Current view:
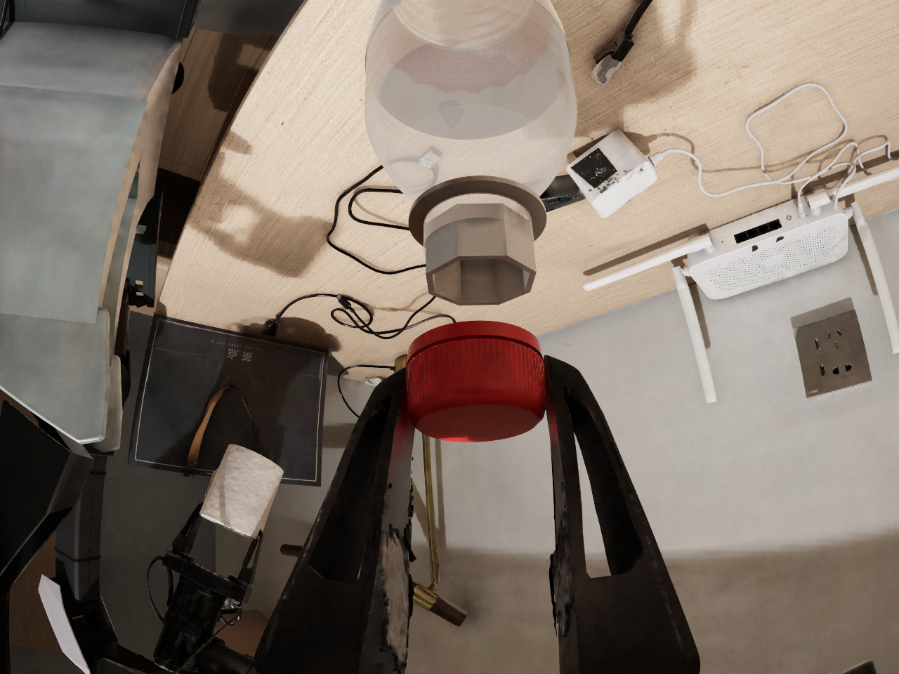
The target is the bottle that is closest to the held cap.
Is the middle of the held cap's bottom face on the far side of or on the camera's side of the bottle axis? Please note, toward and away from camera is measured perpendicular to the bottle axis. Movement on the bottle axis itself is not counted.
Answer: far side
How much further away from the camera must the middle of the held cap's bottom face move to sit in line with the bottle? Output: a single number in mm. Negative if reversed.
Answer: -8
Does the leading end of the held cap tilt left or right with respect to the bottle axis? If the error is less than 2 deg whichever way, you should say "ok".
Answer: ok
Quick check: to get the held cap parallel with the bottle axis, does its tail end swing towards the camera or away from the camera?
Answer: away
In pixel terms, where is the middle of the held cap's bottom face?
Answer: (474, 355)
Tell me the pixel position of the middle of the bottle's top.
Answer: (480, 283)
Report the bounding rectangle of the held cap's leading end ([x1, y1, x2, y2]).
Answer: [407, 320, 541, 381]
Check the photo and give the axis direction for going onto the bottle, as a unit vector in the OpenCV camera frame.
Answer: [-0.01, -0.94, 0.34]
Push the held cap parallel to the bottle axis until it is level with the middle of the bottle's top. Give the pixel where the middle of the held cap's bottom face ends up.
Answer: (472, 299)
